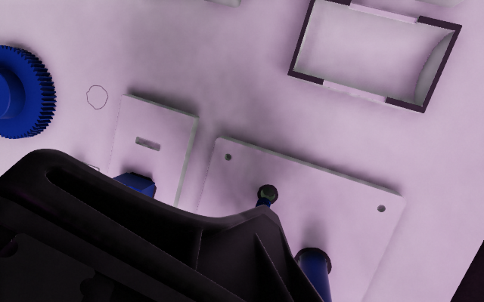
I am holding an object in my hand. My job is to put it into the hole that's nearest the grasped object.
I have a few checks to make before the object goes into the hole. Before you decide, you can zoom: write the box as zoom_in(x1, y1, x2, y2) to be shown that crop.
zoom_in(210, 140, 310, 240)
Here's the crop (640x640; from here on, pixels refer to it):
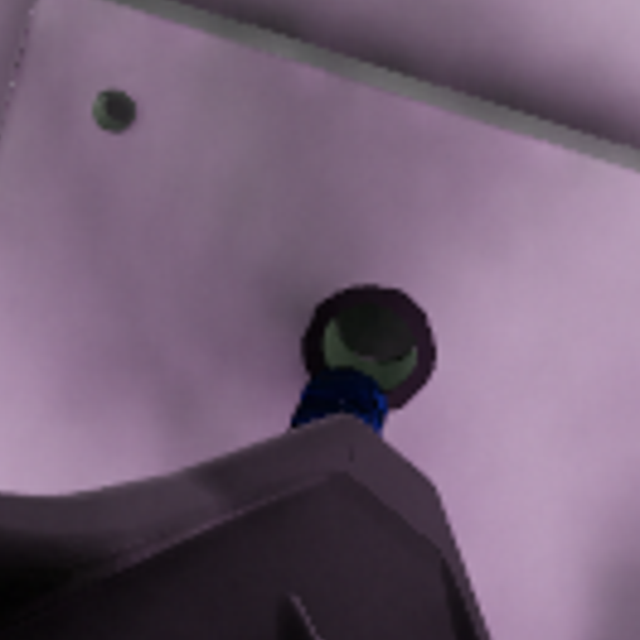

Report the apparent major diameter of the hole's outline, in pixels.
96

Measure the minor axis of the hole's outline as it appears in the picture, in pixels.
87

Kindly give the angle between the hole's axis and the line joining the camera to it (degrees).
20.1

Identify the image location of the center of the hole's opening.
(369, 349)

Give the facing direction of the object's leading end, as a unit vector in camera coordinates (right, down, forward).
[0.24, -0.31, 0.92]

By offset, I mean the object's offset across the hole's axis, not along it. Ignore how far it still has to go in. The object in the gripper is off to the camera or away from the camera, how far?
Away from the camera, 4.9 mm.

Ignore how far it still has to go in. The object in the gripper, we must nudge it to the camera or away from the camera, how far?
To the camera, 4.9 mm.

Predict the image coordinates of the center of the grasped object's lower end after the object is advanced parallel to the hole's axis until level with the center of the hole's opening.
(347, 395)

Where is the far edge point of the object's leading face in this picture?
(331, 439)

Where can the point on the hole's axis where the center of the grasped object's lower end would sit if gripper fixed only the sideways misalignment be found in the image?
(366, 358)

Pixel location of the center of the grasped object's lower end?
(344, 403)

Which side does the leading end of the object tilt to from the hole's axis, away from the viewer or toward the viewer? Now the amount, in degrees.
Can't tell exactly from this view: probably between 23.0° toward and 15.0° away. A closer look or another angle would help.

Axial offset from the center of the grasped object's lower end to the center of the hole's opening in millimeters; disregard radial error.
2.3 mm
